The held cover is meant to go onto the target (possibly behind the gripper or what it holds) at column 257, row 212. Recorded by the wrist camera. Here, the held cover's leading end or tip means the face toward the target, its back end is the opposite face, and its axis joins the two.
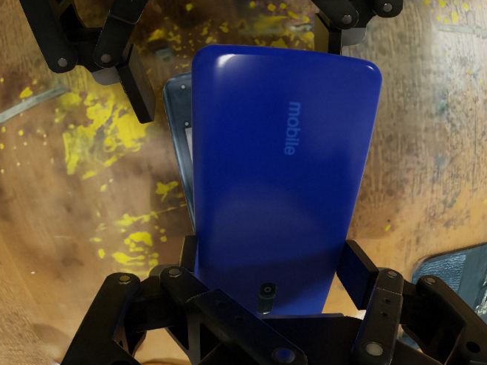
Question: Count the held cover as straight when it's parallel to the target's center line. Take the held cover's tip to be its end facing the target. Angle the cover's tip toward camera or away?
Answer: away

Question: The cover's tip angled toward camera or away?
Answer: toward

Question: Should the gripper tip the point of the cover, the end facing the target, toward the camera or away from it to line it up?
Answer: Away from it

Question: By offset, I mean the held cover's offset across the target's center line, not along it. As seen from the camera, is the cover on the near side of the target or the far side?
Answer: near

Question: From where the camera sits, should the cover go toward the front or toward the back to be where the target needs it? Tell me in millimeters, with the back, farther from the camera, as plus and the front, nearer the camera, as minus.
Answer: +3.9 mm

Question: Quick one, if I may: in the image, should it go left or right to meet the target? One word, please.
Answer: left

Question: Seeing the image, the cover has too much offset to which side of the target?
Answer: The right

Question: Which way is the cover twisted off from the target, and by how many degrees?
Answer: Clockwise, 11°

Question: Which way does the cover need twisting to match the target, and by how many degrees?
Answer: Counterclockwise, 11°

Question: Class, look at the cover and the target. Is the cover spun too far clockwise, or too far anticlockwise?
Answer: clockwise
